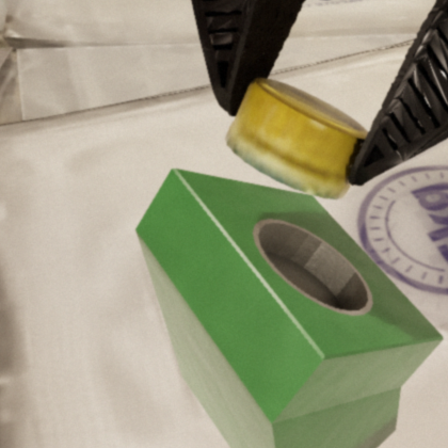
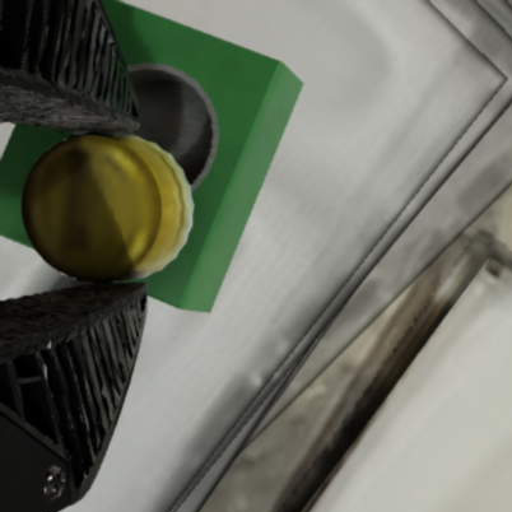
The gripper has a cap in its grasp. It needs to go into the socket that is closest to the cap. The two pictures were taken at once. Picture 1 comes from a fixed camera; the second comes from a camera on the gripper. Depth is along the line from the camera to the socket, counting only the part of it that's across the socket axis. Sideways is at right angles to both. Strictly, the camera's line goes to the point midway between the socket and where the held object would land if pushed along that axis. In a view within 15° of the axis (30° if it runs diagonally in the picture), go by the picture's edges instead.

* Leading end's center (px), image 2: [123, 207]
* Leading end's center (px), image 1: [287, 165]
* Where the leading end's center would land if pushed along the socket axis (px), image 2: [154, 217]

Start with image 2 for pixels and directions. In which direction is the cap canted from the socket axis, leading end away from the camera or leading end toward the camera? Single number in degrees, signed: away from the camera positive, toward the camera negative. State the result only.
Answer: 4

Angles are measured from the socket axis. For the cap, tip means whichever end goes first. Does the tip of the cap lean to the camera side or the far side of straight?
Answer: It leans to the far side, by 4°.
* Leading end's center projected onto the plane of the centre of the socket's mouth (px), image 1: [252, 217]
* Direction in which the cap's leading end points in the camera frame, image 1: [-0.45, 0.83, 0.33]

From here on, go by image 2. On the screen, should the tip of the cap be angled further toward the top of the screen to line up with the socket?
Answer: No
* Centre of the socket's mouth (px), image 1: [314, 265]
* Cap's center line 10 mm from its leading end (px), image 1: [307, 123]

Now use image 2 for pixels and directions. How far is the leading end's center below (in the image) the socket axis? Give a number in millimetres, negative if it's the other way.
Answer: 15.0
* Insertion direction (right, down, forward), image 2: [0.08, 0.08, 0.99]
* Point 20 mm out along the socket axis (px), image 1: [367, 195]
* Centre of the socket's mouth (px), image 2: [145, 136]

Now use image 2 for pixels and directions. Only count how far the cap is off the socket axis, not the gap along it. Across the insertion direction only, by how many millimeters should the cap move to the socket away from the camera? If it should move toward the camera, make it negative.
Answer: +8.8 mm
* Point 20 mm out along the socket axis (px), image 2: [102, 114]
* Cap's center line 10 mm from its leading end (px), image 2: [100, 208]

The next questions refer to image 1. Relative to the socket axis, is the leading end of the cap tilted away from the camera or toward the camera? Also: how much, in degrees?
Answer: 2 degrees toward

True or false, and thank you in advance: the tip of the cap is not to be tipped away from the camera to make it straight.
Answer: False

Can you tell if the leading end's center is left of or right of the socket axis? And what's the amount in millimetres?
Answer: 17.3 mm left

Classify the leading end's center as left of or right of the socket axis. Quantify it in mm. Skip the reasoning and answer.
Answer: 17.3 mm left
